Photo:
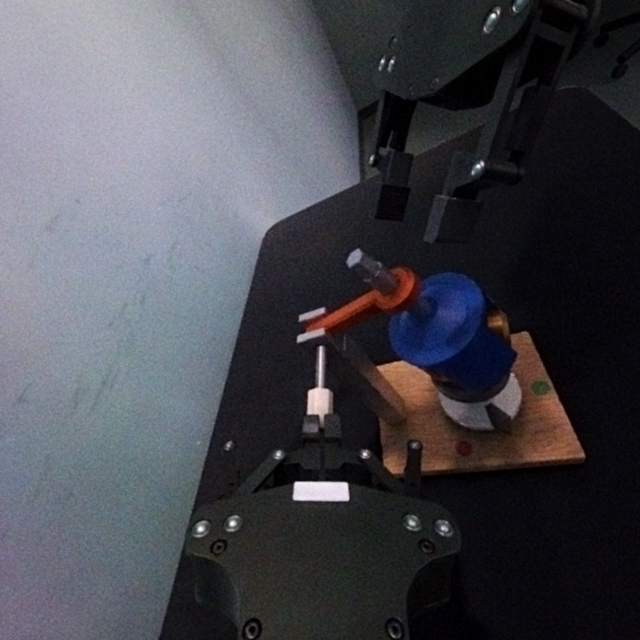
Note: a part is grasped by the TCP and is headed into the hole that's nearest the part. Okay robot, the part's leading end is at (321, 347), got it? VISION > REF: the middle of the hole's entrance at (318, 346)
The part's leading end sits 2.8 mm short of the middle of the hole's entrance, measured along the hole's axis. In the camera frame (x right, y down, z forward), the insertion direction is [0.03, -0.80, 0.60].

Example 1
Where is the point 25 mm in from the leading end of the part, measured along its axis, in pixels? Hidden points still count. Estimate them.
(320, 386)

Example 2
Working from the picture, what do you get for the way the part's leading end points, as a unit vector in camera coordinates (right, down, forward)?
[0.03, -0.87, 0.49]

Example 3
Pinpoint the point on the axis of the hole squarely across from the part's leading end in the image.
(318, 350)

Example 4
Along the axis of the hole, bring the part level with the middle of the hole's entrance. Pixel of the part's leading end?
(322, 343)

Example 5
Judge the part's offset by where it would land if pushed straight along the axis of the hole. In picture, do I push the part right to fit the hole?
No

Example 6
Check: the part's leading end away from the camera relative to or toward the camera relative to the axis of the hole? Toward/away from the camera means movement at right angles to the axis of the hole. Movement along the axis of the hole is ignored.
Toward

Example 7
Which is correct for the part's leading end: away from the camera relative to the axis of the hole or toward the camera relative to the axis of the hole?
Toward

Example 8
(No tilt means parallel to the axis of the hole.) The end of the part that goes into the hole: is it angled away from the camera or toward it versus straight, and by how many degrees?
Toward the camera, 8°

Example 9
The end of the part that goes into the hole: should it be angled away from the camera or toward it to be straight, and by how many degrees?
Away from the camera, 8°
